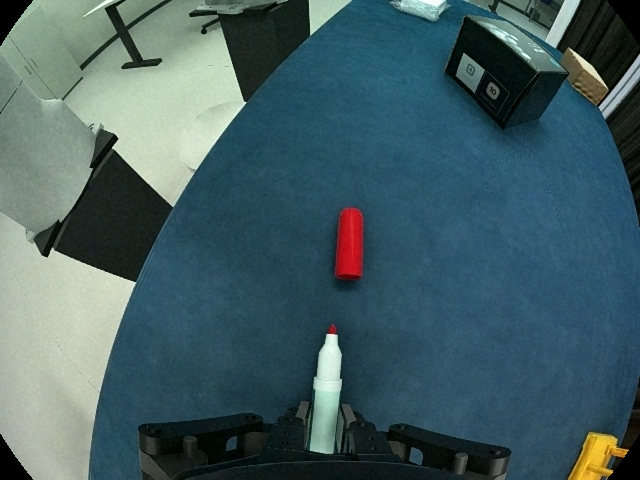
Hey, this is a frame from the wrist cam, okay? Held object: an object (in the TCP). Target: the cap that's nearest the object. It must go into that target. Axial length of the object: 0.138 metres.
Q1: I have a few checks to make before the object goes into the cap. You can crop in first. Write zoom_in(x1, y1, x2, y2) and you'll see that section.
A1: zoom_in(250, 240, 390, 380)
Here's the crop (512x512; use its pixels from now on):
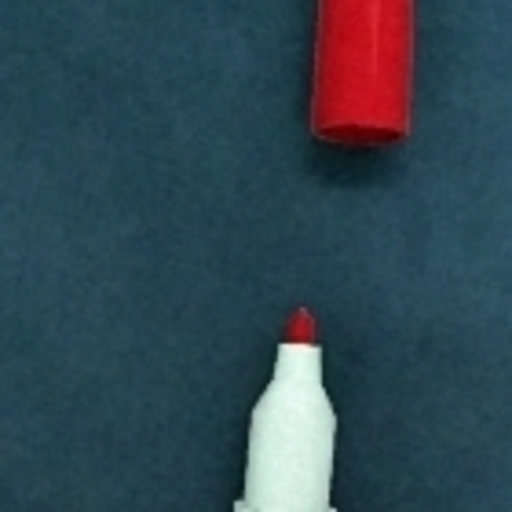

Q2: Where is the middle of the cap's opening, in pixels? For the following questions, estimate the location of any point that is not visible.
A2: [359, 134]

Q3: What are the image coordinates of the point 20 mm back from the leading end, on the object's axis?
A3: [293, 423]

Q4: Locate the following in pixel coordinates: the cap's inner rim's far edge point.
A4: [358, 143]

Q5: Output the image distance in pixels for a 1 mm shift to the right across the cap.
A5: 5.8

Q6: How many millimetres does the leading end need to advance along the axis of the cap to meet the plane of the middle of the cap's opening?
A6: 30.2 mm

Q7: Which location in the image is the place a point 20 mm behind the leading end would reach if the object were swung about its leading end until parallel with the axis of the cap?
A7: [293, 423]

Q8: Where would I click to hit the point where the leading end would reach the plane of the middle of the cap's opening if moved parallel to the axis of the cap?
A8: [315, 134]

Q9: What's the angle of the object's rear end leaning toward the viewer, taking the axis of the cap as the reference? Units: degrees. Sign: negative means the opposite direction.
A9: 2

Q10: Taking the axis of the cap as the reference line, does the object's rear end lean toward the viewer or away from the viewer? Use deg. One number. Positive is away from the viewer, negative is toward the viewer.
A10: -2

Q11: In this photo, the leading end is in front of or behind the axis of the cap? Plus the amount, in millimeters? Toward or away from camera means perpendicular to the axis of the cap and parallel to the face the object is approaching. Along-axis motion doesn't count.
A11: Can't tell exactly from this view: somewhere between 2.0 mm in front and 12.0 mm behind. A closer look or another angle would help.

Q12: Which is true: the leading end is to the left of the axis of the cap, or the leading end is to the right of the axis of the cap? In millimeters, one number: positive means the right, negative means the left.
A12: -7.6
